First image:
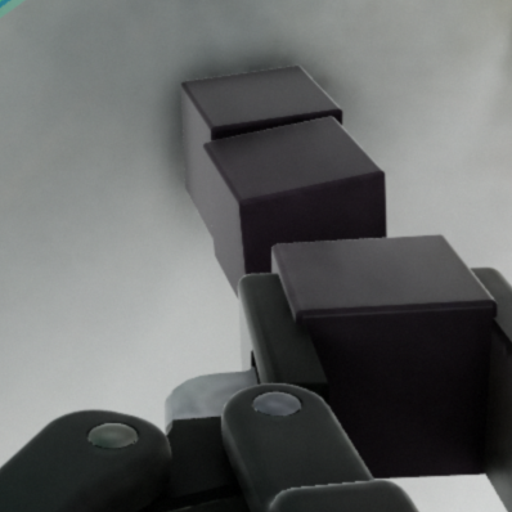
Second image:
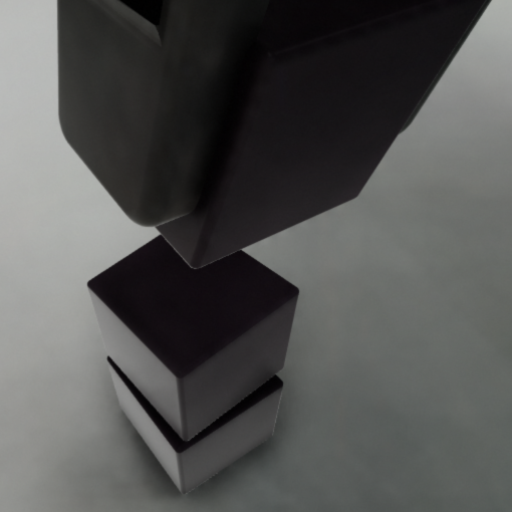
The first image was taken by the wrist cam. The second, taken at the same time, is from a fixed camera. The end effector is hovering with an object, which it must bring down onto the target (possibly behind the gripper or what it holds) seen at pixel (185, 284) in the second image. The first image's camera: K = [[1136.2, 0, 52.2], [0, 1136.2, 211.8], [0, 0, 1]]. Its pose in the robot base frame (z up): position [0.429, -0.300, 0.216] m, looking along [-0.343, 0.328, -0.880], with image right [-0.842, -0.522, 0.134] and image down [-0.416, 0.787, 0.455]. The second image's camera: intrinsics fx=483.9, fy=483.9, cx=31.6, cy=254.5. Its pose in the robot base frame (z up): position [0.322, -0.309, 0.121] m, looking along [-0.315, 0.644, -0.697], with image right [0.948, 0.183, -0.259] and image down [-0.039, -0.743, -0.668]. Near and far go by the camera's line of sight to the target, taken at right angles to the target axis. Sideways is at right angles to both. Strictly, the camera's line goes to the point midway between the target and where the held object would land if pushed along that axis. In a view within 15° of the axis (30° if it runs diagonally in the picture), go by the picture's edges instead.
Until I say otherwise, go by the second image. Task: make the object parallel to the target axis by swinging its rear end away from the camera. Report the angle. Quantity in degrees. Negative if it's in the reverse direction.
+1.4
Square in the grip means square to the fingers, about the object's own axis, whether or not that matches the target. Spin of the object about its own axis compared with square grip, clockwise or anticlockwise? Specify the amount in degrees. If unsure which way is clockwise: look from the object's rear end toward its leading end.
anticlockwise, 1.4°
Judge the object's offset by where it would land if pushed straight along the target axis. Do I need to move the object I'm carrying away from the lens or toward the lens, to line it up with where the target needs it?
I need to move it away from the lens.
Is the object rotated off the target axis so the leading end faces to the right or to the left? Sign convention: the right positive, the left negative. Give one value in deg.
-13.3
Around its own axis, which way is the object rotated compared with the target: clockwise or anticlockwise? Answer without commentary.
clockwise
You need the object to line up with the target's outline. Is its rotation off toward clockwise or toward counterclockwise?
It's off toward clockwise.
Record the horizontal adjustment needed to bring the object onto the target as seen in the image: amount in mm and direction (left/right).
4.1 mm left
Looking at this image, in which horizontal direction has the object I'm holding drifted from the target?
To the right.
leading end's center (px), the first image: (356, 315)
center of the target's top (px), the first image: (317, 251)
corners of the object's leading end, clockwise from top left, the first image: (270, 242), (444, 232), (439, 386), (273, 394)
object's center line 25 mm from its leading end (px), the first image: (395, 394)
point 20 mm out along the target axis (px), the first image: (360, 313)
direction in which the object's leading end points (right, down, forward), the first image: [0.05, -0.33, 0.94]
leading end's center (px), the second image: (210, 172)
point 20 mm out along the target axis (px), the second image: (179, 198)
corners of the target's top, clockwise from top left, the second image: (83, 281), (189, 212), (303, 288), (178, 378)
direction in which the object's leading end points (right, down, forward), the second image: [0.04, 0.64, 0.77]
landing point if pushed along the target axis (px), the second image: (210, 288)
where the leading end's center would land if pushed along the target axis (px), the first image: (302, 237)
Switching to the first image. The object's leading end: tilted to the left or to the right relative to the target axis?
right
